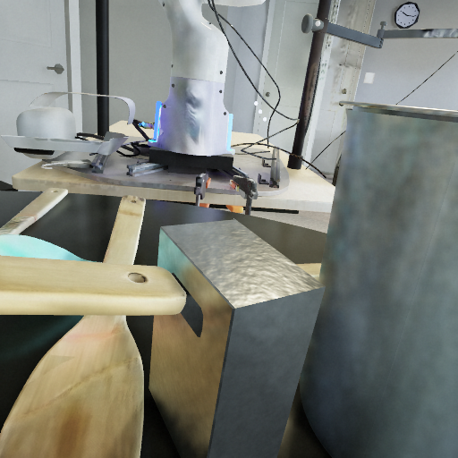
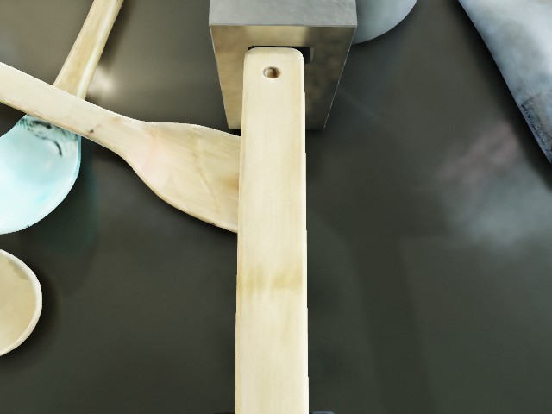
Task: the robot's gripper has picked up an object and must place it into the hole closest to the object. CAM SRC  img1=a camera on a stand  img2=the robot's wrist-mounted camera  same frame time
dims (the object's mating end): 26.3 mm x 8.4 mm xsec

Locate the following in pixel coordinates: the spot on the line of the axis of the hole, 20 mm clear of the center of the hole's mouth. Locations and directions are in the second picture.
x=280, y=93

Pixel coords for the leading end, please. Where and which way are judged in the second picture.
x=273, y=52

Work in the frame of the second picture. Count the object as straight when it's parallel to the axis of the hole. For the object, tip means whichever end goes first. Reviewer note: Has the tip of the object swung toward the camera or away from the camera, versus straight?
The tip has swung 11° away from the camera.

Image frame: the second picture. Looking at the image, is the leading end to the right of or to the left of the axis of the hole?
left

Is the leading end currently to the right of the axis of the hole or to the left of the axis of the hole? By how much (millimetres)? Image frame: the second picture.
2.8 mm left

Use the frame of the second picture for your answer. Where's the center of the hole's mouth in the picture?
x=280, y=55

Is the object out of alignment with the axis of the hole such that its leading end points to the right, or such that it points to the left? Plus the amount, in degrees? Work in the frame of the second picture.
1° right

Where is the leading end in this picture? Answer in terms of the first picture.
x=177, y=289

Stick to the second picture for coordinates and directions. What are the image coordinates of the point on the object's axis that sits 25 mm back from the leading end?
x=273, y=94

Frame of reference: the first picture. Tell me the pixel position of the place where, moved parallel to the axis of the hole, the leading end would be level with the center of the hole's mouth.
x=182, y=288

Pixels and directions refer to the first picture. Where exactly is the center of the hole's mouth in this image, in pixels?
x=184, y=303

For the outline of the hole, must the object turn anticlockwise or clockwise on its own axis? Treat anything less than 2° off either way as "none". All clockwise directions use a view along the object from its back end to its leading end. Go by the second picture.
none

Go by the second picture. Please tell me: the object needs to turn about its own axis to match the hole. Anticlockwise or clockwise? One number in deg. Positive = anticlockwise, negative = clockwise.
-1

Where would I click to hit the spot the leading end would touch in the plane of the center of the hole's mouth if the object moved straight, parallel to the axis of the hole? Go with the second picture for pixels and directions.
x=273, y=48

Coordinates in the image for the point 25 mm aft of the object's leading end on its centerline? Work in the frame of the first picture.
x=112, y=289

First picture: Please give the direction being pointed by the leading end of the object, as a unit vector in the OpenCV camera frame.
[0.82, 0.09, 0.57]

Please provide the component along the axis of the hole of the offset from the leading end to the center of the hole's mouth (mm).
2.2

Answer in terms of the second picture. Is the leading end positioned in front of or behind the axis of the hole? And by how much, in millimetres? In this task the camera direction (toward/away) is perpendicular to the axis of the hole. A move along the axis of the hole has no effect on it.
5.1 mm in front

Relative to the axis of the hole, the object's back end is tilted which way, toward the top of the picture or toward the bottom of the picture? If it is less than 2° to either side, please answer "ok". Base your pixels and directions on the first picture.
up

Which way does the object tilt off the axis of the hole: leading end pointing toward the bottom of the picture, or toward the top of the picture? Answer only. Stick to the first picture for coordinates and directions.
down
